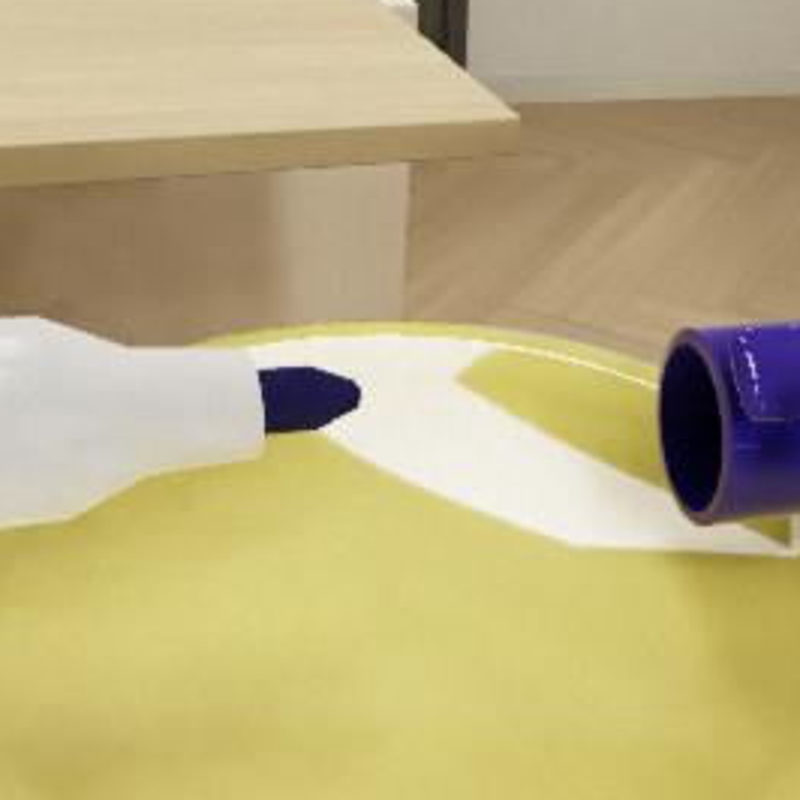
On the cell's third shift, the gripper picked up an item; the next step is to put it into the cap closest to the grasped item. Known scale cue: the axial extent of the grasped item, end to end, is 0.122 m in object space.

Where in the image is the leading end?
[362, 393]

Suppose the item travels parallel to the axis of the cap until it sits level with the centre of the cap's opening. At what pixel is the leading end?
[702, 366]

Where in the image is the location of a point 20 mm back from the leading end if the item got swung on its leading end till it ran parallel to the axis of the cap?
[46, 418]

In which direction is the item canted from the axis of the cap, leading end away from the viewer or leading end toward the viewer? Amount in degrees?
away, 10°

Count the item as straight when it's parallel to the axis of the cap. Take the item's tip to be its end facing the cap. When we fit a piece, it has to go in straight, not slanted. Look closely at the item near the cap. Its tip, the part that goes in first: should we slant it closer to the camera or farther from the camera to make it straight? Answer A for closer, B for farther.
A

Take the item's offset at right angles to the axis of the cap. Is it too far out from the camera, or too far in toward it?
Too far in toward the camera, 4 mm.

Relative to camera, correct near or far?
Far

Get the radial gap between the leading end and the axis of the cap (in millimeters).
6 mm
